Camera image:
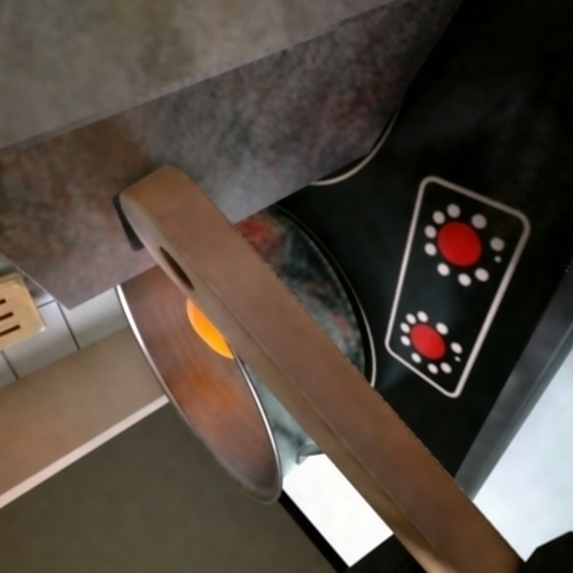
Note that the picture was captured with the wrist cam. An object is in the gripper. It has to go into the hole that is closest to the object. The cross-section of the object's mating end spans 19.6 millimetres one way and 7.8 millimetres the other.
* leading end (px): (141, 188)
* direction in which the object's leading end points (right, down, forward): [-0.66, -0.75, 0.08]
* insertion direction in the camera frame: [-0.56, -0.81, 0.15]
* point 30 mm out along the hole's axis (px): (245, 358)
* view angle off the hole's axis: 64.5°
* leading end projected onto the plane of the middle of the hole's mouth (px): (134, 178)
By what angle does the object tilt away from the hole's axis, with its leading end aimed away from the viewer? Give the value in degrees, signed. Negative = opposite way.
-3.1
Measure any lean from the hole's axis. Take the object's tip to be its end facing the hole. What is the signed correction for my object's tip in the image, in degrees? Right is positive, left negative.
7.7°
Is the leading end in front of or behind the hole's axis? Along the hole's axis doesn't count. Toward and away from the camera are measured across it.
in front
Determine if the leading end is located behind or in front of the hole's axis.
in front
